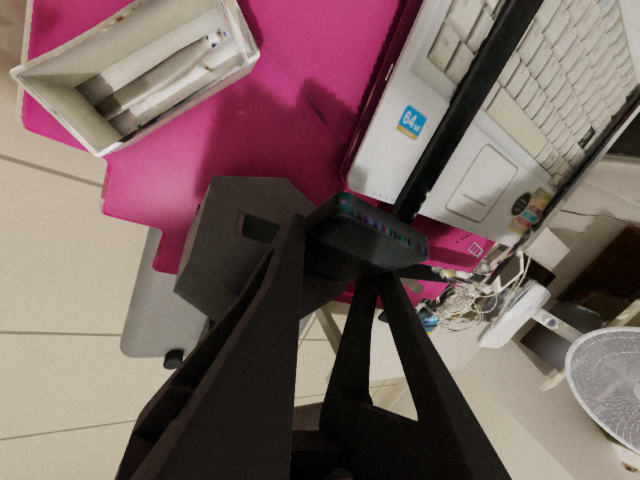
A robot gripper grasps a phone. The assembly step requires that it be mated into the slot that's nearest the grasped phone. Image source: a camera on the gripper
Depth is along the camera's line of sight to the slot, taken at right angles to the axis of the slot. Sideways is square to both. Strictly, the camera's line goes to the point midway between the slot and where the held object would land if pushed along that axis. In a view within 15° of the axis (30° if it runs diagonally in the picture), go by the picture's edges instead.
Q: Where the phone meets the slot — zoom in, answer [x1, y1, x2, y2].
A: [190, 130, 440, 380]
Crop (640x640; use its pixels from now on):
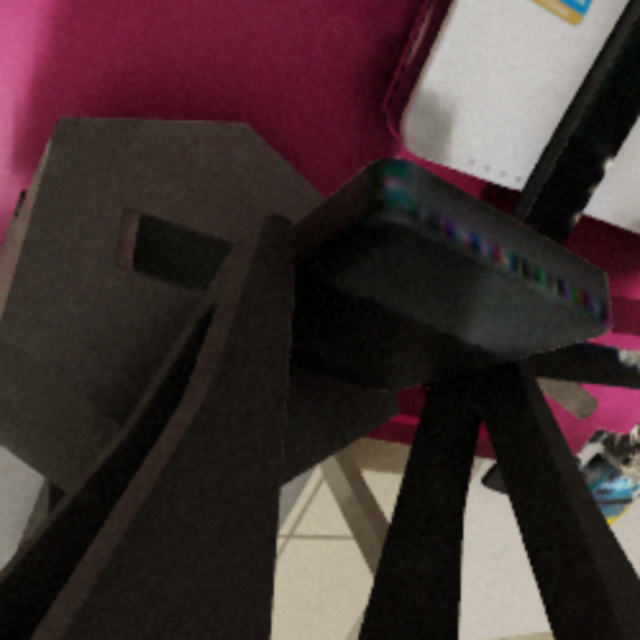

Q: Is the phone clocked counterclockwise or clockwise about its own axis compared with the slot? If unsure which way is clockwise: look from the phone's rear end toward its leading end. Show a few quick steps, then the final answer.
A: Across its leading end, its midline runs from [299, 369] to [306, 327]
Matched to the slot, that would run from [301, 369] to [304, 326]
So it's rolled about 6° clockwise
Final answer: clockwise

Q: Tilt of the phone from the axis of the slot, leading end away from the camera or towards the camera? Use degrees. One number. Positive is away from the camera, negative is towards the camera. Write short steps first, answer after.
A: If it were straight, the phone would be seen about 43° from end-on
It's seen about 33° from end-on
Its rear end leans 43 - 33 = 10° towards the camera, so its leading end points away from the camera
Final answer: 10

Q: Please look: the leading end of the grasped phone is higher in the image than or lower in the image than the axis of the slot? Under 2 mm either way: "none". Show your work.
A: Leading end at [303, 347], slot at [243, 275]
Gap along the axis ≈ 5.2 mm
Pushed straight in, it lands at [288, 357]
Its miss has a component of 92.3 px down in the image
Scale that way ≈ 4.75 px/mm
Offset = 92.3 / 4.75 = 19.4 mm
Final answer: lower

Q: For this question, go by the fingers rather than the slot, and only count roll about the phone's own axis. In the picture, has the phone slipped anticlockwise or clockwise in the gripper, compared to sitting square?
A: anticlockwise

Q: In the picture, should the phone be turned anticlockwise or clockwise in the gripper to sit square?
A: clockwise

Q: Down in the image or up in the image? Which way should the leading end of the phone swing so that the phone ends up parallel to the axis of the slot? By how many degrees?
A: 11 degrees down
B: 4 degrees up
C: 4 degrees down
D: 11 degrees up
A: C

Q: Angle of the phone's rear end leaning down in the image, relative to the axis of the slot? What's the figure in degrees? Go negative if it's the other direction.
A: 4
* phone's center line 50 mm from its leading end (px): [491, 260]
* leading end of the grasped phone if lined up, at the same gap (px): [256, 263]
